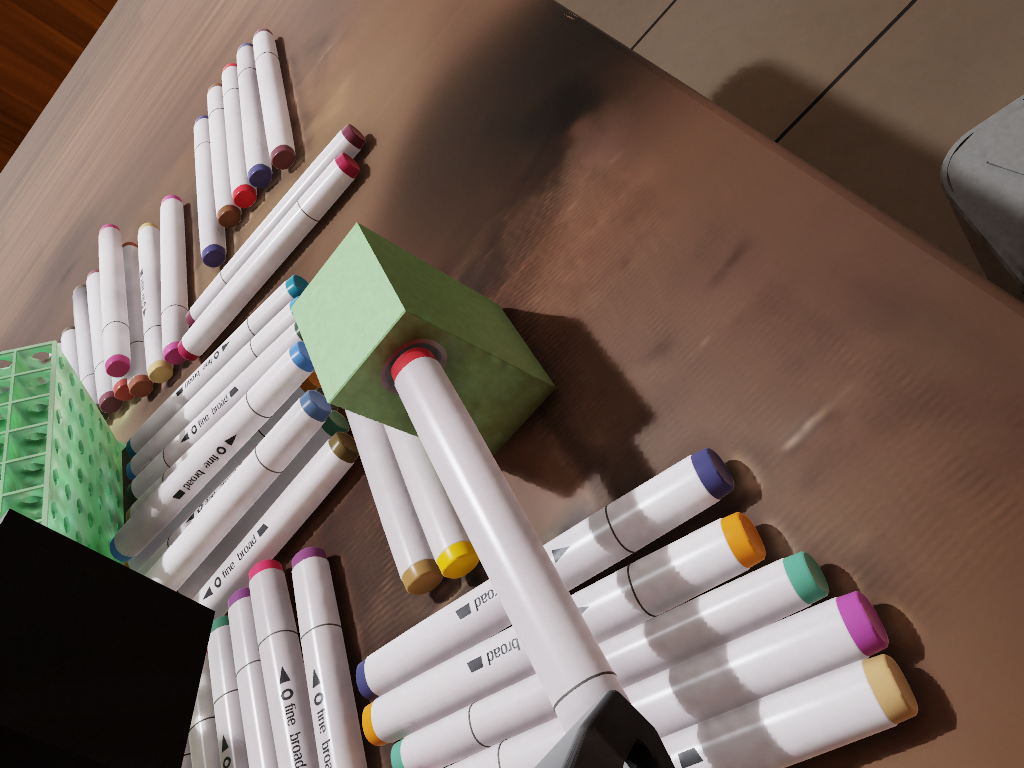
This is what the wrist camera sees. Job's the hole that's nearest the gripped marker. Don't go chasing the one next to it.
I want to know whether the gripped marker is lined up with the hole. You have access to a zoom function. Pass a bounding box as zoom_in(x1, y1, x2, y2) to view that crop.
zoom_in(300, 310, 500, 510)
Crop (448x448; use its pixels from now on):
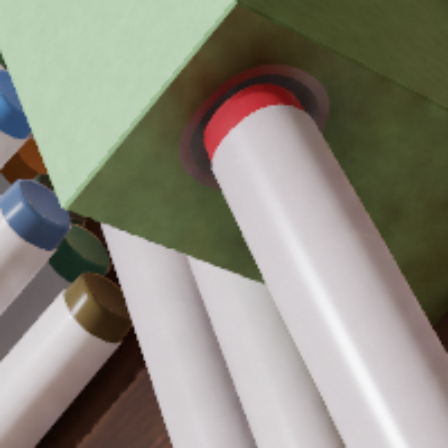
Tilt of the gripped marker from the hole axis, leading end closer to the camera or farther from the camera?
closer
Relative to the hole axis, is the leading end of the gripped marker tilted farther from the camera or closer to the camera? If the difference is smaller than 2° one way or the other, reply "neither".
closer
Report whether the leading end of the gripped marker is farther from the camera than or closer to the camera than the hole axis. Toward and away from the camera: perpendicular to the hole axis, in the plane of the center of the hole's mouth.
closer
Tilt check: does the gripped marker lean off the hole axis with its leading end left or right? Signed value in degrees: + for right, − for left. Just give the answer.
0
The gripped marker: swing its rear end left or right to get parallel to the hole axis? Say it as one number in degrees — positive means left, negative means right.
0
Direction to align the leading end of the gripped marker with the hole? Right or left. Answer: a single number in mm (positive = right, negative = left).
0
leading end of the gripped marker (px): (248, 118)
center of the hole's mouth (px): (255, 129)
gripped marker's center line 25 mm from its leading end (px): (315, 245)
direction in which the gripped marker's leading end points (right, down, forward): [-0.43, -0.68, 0.59]
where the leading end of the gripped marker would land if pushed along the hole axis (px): (244, 111)
